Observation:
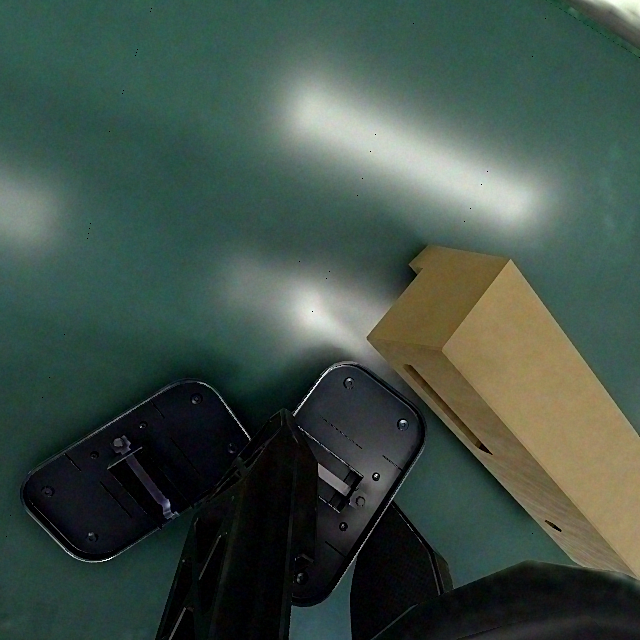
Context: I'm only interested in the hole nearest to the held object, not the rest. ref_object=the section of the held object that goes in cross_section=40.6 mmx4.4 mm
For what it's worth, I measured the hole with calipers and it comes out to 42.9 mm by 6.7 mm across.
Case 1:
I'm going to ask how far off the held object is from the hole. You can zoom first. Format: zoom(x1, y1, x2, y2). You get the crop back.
zoom(250, 250, 560, 560)
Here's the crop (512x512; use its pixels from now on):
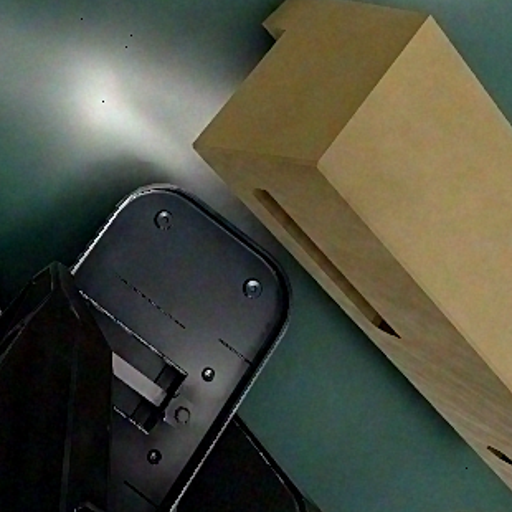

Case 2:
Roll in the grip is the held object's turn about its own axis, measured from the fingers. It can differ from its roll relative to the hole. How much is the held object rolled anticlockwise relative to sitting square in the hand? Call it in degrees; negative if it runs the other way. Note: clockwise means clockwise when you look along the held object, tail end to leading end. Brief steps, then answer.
Across its leading end, its midline runs from (170, 179) to (288, 270)
Square in the fingers, that would run from (180, 178) to (275, 268)
So it's rolled about 20° anticlockwise
So: 20

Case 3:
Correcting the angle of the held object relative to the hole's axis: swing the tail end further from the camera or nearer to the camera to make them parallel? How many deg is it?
0°

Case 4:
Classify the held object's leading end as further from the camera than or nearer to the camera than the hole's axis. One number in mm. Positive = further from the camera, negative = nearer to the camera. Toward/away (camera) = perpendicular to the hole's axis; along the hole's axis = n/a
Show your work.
Leading end at (229, 224), hole at (325, 264)
Gap along the axis ≈ 2.8 mm
Pushed straight in, it lands at (237, 213)
Its miss has a component of 12.2 px further from the camera
Scale that way ≈ 1.38 px/mm
Offset = 12.2 / 1.38 = 8.8 mm
So: 8.8

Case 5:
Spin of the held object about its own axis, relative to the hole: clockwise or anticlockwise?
anticlockwise

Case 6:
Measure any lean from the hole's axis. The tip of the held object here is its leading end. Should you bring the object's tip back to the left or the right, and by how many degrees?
The right, 3°
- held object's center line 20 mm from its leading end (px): (172, 307)
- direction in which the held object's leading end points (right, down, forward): [0.59, -0.76, 0.27]
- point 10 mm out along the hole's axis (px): (293, 307)
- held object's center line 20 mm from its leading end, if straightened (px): (167, 304)
